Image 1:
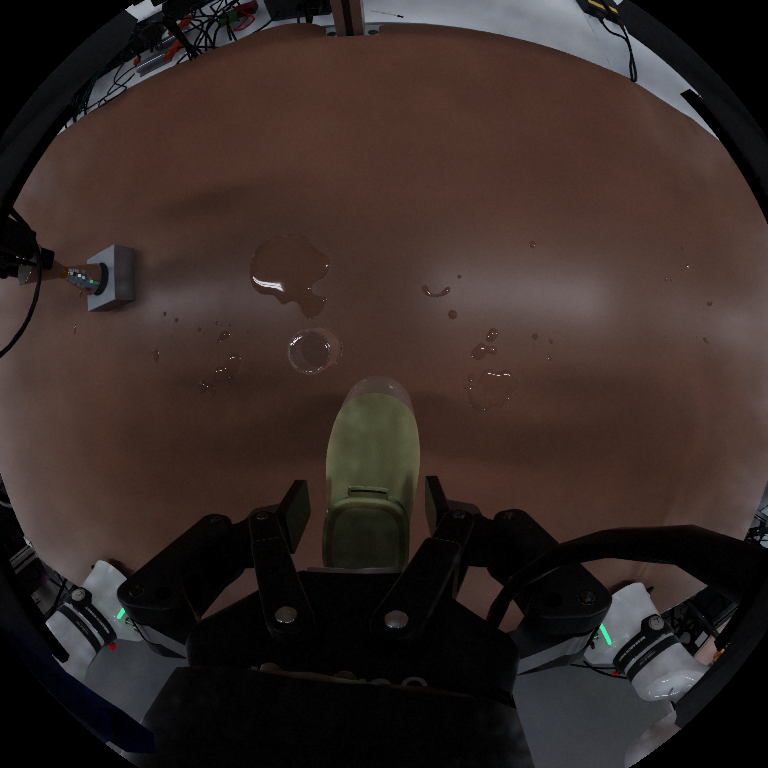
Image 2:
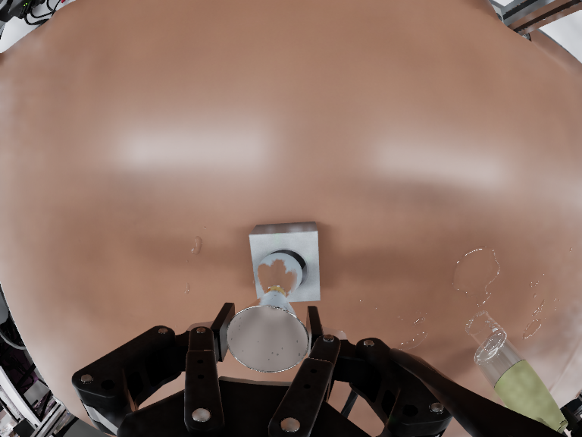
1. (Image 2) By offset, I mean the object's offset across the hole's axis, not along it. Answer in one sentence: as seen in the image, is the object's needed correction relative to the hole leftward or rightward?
Its needed correction is rightward.

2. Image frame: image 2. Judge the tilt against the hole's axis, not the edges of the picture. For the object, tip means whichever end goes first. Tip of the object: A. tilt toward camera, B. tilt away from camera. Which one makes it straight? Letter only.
A

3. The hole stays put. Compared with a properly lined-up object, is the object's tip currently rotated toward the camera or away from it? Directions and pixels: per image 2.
The tip is rotated 5.5° away from the camera.
